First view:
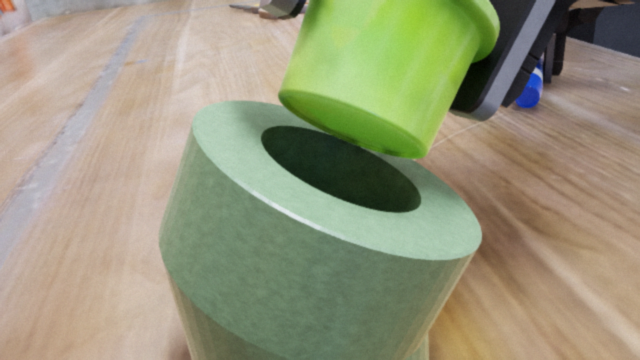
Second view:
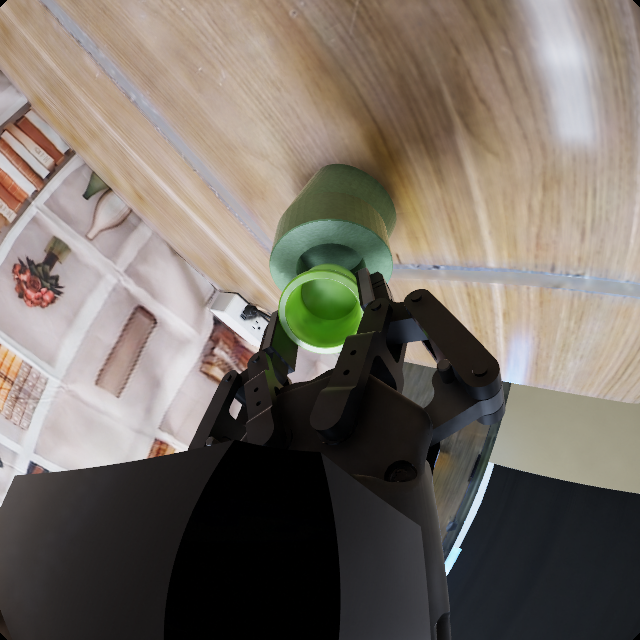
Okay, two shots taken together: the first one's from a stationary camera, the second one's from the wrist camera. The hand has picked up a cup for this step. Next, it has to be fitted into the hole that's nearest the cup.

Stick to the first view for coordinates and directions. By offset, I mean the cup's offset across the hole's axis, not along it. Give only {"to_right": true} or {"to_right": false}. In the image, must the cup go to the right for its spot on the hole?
{"to_right": true}
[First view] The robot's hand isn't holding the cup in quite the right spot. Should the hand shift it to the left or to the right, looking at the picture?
It should shift it to the right.
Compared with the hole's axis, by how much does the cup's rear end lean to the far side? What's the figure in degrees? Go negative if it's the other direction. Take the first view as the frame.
+27
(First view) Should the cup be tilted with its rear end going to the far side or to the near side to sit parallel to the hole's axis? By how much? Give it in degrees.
27 deg to the near side
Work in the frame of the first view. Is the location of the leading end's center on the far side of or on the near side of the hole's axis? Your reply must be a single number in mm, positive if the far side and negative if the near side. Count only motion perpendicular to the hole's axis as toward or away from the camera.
-7.4
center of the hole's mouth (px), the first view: [342, 165]
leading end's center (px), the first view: [350, 128]
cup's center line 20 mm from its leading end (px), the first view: [379, 56]
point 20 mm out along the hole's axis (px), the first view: [372, 98]
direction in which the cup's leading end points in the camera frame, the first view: [-0.38, 0.92, -0.10]
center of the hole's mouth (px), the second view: [331, 271]
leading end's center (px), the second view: [329, 292]
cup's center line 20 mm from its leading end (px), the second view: [326, 304]
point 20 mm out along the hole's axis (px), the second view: [330, 293]
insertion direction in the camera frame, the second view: [0.03, -0.79, 0.61]
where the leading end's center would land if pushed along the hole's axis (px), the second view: [329, 279]
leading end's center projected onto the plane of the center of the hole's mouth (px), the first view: [332, 170]
